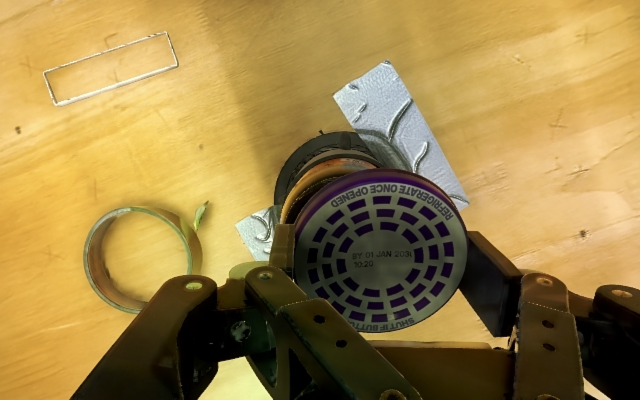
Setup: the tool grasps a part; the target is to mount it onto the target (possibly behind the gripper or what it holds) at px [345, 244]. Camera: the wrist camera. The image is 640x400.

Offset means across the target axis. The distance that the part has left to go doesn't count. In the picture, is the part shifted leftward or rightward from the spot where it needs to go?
It's shifted rightward.
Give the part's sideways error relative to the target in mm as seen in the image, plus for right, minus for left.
+11.1 mm
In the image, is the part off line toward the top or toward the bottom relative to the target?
Toward the top
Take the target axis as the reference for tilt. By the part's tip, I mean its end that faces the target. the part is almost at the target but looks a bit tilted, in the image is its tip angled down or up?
its tip is angled up.
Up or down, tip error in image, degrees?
Up 16°
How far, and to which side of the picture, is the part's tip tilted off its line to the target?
4° to the left
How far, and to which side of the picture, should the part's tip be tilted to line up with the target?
4° to the right
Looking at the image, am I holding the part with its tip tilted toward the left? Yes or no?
Yes
